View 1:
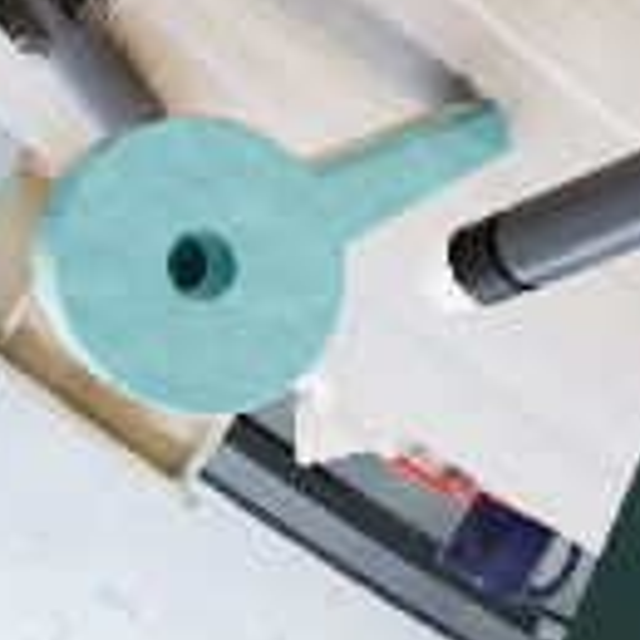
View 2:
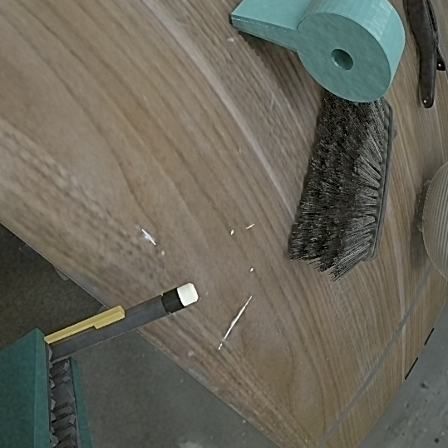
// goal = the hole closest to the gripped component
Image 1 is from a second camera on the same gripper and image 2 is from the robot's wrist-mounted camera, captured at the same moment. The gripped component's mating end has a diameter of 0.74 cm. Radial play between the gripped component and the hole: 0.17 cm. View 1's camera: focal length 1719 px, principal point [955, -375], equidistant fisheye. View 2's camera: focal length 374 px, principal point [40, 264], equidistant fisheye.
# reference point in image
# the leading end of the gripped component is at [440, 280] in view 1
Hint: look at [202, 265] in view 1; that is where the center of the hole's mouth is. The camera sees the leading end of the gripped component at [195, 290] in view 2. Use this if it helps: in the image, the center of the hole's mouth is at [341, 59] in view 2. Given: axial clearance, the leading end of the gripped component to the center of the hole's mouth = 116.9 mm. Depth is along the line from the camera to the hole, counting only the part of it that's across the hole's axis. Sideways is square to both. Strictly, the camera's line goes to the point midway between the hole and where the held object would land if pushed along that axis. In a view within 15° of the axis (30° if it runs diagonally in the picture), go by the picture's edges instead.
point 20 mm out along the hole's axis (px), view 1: [230, 270]
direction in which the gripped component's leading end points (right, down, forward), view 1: [-0.82, 0.47, 0.32]
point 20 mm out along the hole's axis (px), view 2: [326, 87]
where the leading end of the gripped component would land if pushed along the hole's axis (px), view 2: [344, 65]
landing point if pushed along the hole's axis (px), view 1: [187, 253]
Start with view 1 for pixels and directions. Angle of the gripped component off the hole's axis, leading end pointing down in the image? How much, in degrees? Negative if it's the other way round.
19
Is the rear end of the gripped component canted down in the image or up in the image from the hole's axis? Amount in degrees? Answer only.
up, 19°
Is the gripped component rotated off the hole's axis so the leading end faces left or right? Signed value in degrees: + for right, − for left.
-23
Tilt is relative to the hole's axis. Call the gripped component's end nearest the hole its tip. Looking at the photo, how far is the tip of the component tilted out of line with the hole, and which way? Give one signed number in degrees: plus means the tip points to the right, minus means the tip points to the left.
-23°
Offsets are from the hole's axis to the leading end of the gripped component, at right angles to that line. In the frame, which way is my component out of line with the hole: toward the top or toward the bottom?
top
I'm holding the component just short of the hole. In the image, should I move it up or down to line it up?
down
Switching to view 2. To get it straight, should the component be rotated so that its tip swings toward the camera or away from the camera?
Away from the camera
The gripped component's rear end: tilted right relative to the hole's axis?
no
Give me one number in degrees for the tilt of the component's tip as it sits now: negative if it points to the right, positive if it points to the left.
-27°
